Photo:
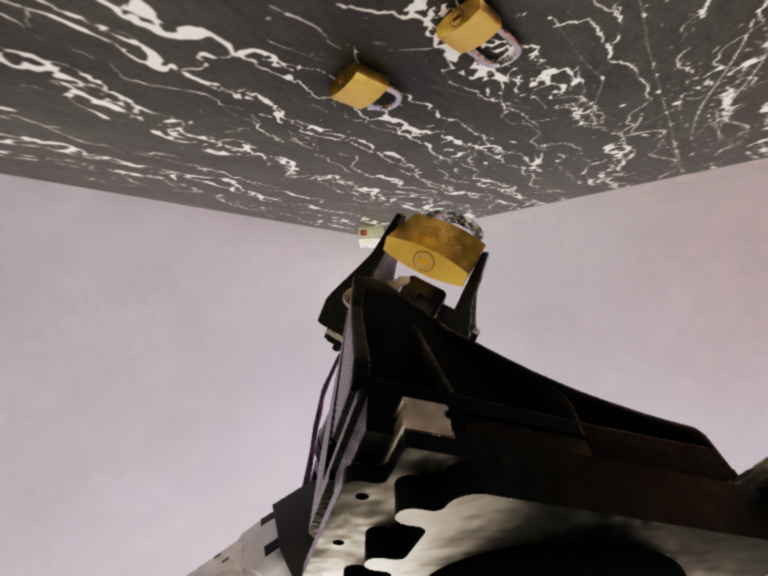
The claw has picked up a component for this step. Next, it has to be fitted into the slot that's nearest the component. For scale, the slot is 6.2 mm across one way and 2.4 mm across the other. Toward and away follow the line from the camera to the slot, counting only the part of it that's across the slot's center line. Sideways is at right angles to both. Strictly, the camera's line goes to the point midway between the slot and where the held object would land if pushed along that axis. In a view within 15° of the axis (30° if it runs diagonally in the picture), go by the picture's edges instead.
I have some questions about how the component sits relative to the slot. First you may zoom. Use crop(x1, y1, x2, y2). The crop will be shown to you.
crop(370, 240, 470, 340)
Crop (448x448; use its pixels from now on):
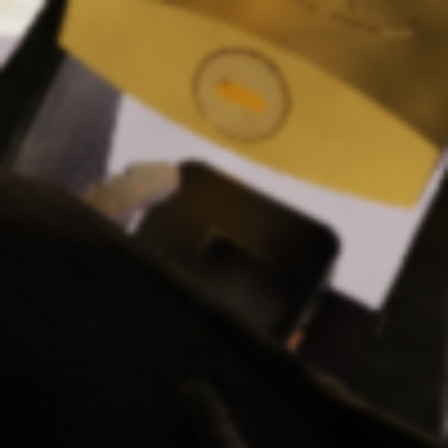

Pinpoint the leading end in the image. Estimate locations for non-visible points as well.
[171, 171]

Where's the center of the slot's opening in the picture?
[240, 96]

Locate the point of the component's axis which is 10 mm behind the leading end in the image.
[121, 199]

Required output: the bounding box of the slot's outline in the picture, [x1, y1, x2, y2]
[213, 76, 267, 115]

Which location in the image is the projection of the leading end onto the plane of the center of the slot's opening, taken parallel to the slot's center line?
[248, 87]

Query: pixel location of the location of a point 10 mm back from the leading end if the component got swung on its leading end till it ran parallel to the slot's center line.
[132, 214]

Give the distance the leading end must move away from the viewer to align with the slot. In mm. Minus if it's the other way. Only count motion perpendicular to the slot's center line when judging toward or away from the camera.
1.6

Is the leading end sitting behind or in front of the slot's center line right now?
In front

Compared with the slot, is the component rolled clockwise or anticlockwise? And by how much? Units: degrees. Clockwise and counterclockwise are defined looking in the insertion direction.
Unclear from this view: probably between 12 degrees clockwise and 16 degrees anticlockwise. A closer look or another angle would help.

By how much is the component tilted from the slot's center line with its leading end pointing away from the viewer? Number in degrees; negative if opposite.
2

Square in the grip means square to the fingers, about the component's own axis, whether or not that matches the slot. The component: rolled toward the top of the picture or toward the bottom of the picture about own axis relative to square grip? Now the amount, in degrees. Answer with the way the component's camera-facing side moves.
Hard to tell from this view: somewhere between 21 degrees up and 6 degrees down. A closer look or another angle would help.
